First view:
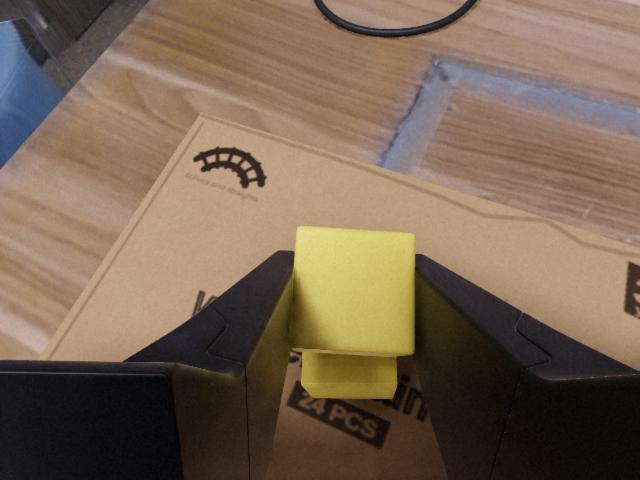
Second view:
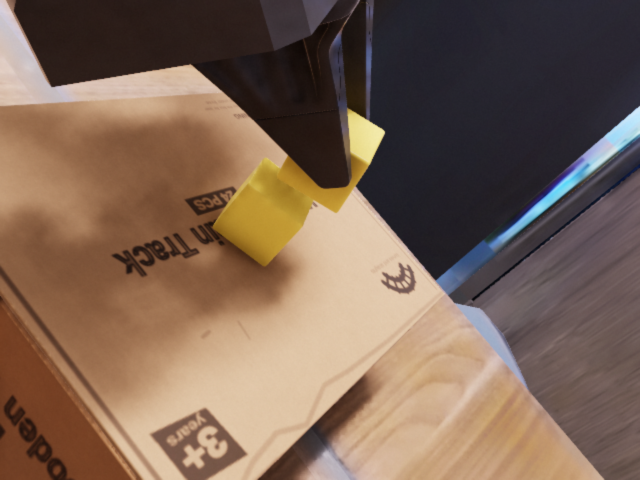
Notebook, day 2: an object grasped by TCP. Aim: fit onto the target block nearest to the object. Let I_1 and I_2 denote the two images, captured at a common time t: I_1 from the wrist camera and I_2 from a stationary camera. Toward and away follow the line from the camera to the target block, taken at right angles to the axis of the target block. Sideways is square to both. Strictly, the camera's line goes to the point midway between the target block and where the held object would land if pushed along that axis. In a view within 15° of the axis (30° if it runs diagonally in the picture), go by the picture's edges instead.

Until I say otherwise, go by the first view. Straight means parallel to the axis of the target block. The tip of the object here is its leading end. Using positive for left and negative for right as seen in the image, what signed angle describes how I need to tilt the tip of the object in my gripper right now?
-8°
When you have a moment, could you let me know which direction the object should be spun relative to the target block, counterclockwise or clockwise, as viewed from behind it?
Counterclockwise
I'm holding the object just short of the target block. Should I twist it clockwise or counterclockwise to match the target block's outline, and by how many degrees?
Counterclockwise, 2 degrees.
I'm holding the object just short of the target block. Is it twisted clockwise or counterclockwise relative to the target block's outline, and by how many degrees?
Clockwise, 2 degrees.
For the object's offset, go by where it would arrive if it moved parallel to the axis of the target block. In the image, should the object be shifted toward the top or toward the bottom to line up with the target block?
Toward the bottom
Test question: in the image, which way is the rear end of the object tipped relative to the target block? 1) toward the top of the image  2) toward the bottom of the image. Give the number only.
2
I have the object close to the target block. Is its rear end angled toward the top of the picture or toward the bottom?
Bottom
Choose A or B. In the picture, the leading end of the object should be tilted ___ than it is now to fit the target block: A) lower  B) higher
A
